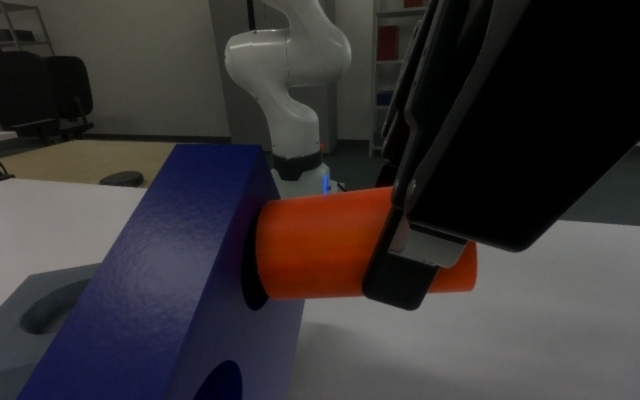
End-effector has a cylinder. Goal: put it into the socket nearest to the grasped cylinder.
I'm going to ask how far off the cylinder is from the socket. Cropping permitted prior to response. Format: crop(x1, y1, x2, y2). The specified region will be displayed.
crop(170, 70, 400, 300)
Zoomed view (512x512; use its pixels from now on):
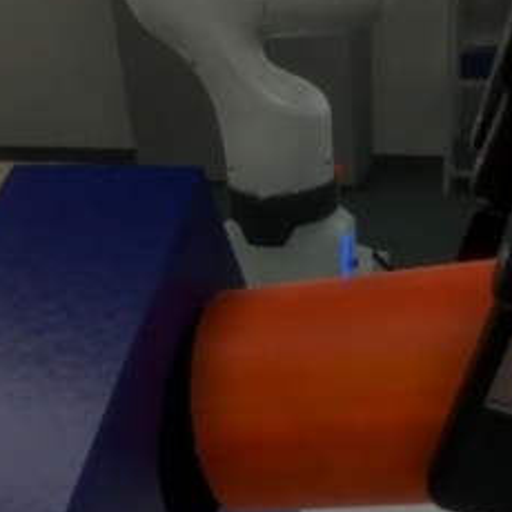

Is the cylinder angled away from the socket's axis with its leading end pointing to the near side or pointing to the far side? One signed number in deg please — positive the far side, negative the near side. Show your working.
If it were straight, the cylinder would be seen about 71° from end-on
It's seen about 69° from end-on
Its rear end leans 71 - 69 = 2° to the near side, so its leading end points to the far side
Answer: 2

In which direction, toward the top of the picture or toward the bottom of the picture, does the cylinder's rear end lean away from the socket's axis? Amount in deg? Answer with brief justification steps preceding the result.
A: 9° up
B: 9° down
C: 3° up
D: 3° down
Leading end at (235, 398)
30 mm back along its center line: (376, 387)
If it were straight, that would be at (377, 410)
The difference has a component of 22.9 px toward the top of the picture
At about 5.06 px/mm, that's 22.9 / 5.06 = 4.5 mm
Its rear end leans asin(4.5 / 30) = 9° that way, so its leading end points toward the bottom of the picture
Answer: A

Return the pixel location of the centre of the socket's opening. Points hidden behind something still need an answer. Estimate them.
(209, 415)

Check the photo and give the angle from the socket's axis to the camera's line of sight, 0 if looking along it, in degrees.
69°

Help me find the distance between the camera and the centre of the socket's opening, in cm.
14.4 cm

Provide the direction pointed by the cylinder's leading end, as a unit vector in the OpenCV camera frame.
[-0.97, 0.11, 0.20]

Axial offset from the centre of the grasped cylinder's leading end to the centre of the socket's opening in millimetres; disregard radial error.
4.0 mm

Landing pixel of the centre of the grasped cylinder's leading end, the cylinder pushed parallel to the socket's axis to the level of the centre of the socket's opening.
(216, 397)
